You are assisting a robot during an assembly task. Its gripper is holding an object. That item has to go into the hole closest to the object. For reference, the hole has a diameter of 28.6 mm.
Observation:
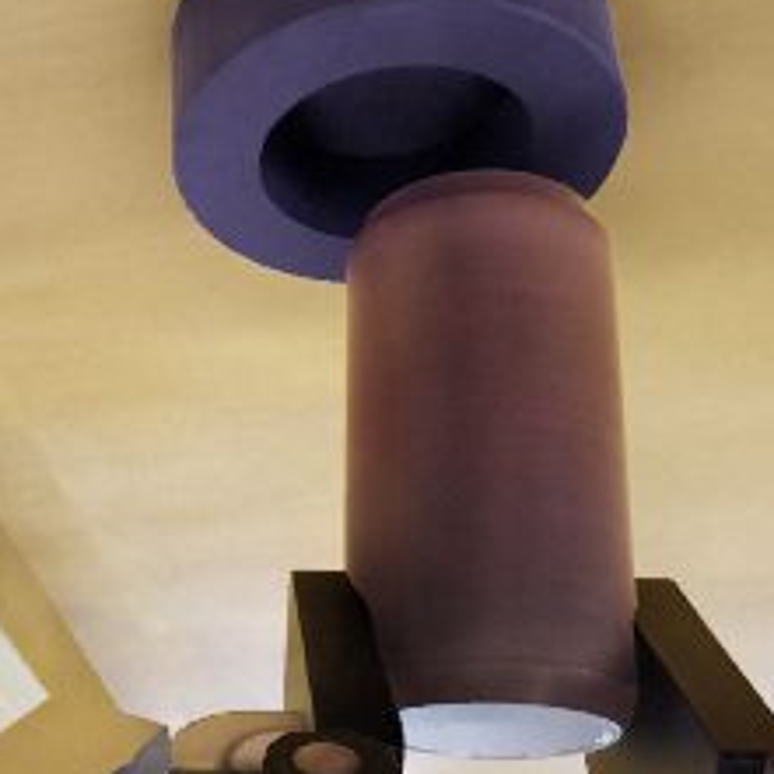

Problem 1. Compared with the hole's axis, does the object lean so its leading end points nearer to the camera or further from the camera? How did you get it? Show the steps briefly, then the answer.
Leading end at [477, 229]
50 mm back along its center line: [489, 690]
If it were straight, that would be at [534, 673]
The difference has a component of 17.1 px further from the camera
At about 3.75 px/mm, that's 17.1 / 3.75 = 4.6 mm
Its tail end leans asin(4.6 / 50) = 5° that way, so its leading end points nearer to the camera
So: nearer
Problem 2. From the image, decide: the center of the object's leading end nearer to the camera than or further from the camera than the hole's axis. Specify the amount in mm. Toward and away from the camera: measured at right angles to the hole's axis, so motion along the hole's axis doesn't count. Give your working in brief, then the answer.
Leading end at [477, 229], hole at [396, 159]
Gap along the axis ≈ 4.2 mm
Pushed straight in, it lands at [472, 197]
Its miss has a component of 49.2 px further from the camera
Scale that way ≈ 5.78 px/mm
Offset = 49.2 / 5.78 = 8.5 mm
So: 8.5 mm further
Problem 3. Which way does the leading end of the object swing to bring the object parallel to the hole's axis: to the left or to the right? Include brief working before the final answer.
Leading end at [477, 229]
50 mm back along its center line: [489, 690]
If it were straight, that would be at [534, 673]
The difference has a component of 46.2 px to the left
At about 11.03 px/mm, that's 46.2 / 11.03 = 4.2 mm
Its tail end leans asin(4.2 / 50) = 5° that way, so its leading end points to the right
So: left
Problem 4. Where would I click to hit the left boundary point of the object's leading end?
[359, 237]
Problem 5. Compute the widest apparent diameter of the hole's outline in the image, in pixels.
281
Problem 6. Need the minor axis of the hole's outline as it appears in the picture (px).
172
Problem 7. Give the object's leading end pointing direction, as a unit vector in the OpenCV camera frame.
[0.06, -0.92, 0.38]
